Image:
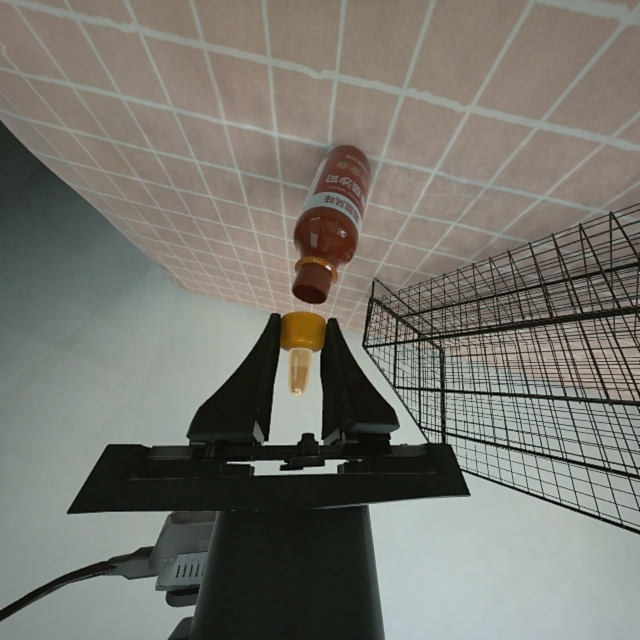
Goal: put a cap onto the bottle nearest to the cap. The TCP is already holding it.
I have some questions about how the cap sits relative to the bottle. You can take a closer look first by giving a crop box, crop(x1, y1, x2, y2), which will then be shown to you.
crop(210, 260, 400, 450)
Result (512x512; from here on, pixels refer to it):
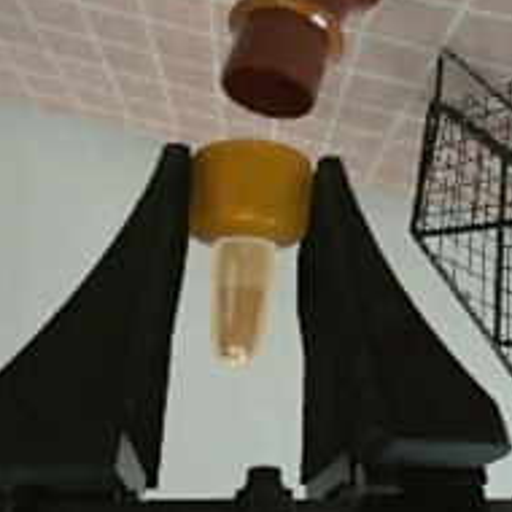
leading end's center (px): [252, 165]
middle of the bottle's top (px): [267, 94]
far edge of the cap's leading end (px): [245, 186]
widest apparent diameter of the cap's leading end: 122 px
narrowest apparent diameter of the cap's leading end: 49 px
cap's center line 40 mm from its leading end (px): [242, 321]
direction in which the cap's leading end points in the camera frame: [0.02, -0.91, 0.41]
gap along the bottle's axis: 13 mm
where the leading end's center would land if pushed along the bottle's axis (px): [264, 124]
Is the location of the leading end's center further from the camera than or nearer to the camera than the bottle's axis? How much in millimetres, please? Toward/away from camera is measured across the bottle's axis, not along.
further, 16 mm
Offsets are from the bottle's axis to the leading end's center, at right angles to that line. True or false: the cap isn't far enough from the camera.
False
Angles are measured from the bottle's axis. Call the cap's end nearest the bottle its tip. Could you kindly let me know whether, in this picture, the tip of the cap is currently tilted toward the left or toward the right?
The tip is tilted toward the left.
